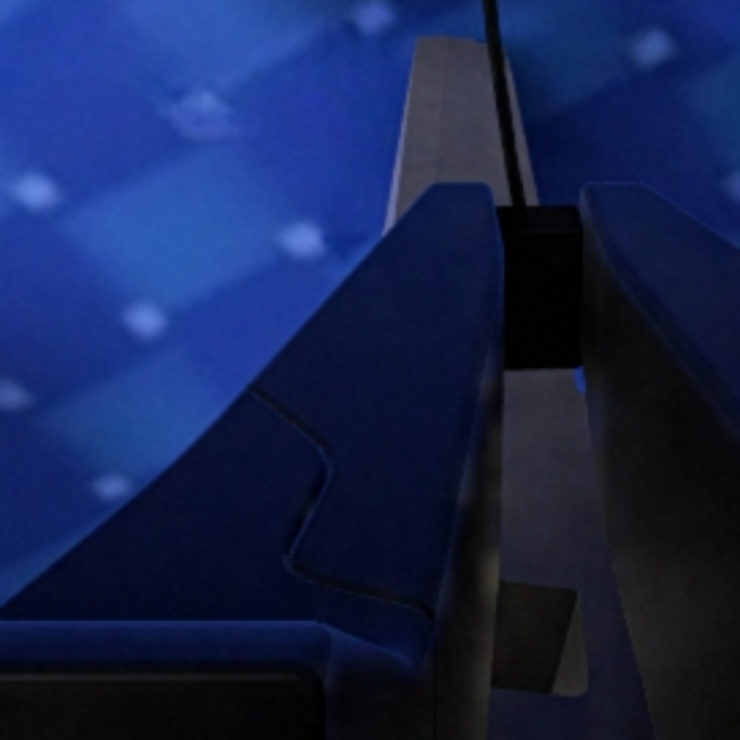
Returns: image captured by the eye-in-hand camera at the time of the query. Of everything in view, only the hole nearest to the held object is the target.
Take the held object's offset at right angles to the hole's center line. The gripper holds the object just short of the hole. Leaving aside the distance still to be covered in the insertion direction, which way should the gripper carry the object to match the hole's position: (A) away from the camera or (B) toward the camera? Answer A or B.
B
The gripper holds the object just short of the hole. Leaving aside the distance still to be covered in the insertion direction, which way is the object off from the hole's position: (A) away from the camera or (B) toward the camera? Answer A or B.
A
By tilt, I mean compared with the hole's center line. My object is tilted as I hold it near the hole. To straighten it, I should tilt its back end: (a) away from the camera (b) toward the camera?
b
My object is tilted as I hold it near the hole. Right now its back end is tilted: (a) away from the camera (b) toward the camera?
a
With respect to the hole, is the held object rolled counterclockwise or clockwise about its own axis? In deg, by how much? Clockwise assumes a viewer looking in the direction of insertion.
2.0° counterclockwise
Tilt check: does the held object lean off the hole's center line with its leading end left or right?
Right
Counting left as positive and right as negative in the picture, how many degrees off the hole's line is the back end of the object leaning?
9.7°
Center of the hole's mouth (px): (490, 631)
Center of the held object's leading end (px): (534, 359)
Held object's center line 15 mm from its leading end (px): (538, 164)
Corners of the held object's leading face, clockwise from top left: (480, 345), (582, 343), (588, 372), (484, 375)
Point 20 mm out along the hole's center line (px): (543, 406)
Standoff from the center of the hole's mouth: 16.0 mm
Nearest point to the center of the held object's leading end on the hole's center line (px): (531, 454)
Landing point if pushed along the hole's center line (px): (495, 529)
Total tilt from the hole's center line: 10.2°
